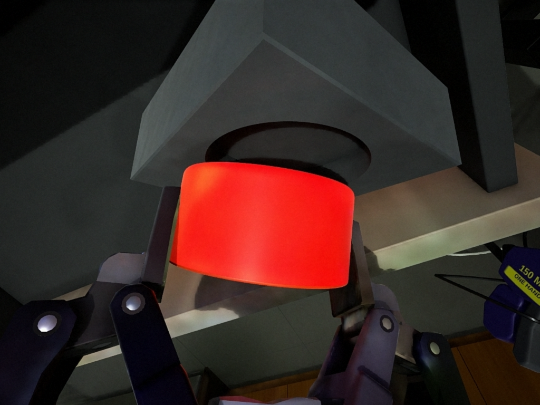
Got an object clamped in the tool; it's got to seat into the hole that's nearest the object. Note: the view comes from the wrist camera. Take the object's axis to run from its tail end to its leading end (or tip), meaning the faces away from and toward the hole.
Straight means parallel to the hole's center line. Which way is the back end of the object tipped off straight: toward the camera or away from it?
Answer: The back end is tipped away from the camera.
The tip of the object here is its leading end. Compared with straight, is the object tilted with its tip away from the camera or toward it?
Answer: It's tilted with its tip toward the camera.
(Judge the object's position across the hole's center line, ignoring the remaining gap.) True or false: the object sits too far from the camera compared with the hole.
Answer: False
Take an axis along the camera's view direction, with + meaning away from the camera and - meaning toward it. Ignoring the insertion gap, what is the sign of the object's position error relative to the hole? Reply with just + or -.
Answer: -
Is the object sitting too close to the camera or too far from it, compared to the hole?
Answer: Too close
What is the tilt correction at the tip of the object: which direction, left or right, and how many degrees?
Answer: Left, 7°
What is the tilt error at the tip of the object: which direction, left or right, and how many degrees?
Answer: Right, 7°
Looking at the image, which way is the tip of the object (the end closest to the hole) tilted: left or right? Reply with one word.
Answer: right
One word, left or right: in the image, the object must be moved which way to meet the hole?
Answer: right
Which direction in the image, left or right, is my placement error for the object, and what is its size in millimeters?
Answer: Left, 7 mm
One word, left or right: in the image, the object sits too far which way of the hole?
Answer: left
